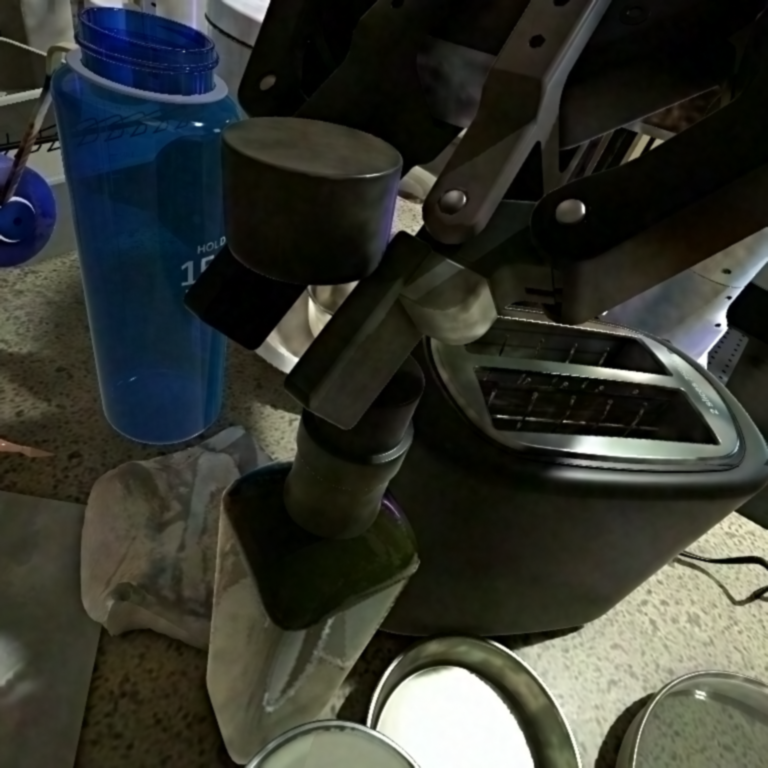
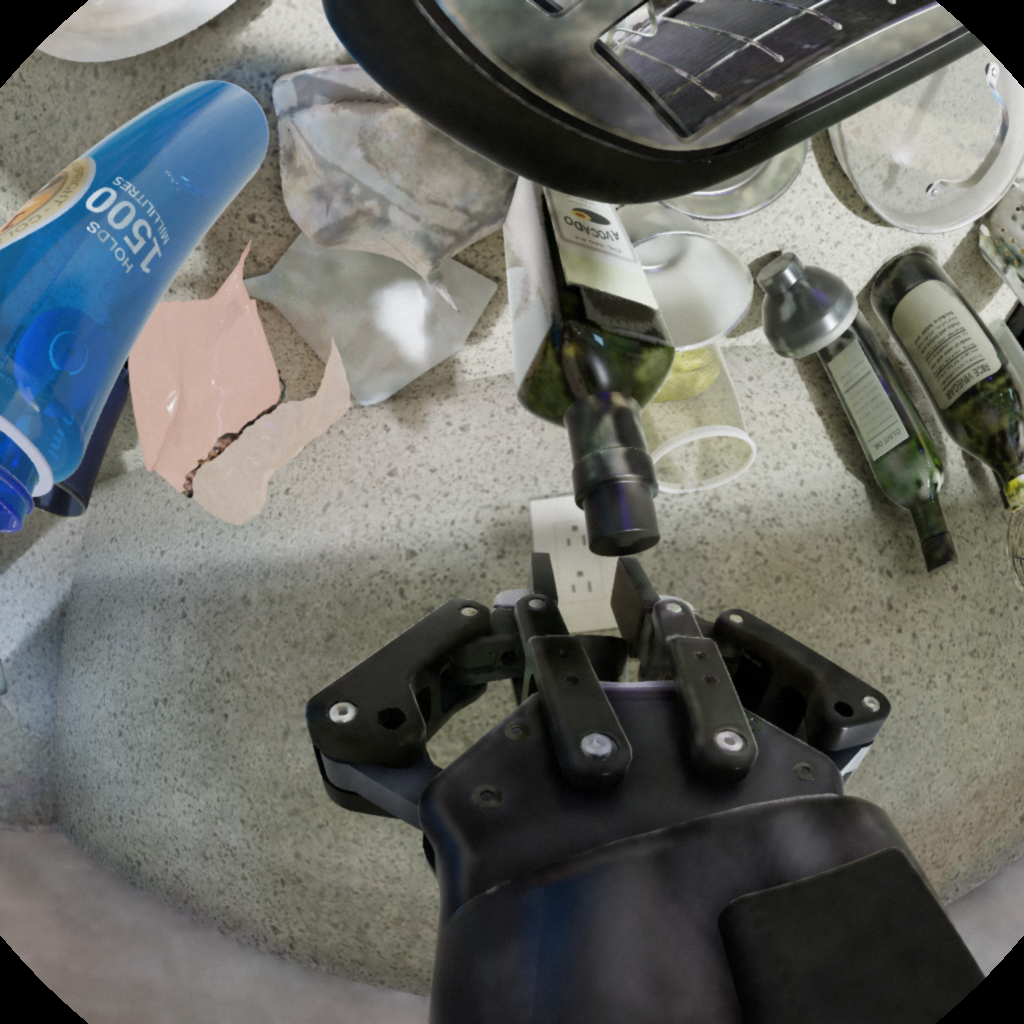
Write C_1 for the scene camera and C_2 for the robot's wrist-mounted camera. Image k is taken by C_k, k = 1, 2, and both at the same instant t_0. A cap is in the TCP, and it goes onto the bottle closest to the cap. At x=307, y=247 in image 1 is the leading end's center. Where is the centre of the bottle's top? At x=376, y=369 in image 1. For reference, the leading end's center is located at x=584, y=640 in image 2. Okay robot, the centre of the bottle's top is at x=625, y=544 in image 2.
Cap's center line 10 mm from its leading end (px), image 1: x=311, y=195
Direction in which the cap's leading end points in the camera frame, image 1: [-0.16, 0.75, 0.64]
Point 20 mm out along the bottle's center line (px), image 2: x=633, y=602
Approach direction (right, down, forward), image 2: [-0.05, -0.90, 0.43]
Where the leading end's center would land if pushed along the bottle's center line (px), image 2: x=576, y=562
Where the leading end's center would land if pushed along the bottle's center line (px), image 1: x=287, y=357
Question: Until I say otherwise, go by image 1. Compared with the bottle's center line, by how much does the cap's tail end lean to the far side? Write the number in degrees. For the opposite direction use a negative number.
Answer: 3
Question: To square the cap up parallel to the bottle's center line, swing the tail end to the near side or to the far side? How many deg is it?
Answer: 3 degrees to the near side
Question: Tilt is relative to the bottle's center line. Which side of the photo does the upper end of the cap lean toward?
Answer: The left.
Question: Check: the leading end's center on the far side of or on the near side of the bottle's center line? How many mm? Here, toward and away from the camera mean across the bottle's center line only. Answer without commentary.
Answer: 4.4 mm to the near side
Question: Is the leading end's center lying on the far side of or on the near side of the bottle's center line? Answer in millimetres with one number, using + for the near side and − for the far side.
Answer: 4.4
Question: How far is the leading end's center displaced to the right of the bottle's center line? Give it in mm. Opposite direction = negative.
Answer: -20.8
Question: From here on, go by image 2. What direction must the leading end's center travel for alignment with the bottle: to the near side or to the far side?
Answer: Near side
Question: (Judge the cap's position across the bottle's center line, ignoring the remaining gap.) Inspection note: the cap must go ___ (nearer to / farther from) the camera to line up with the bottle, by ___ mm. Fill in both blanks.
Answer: Nearer to, 12.0 mm
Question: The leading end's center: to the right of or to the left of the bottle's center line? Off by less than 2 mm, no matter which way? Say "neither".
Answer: Left
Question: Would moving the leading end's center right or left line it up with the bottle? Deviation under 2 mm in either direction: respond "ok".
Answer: Right
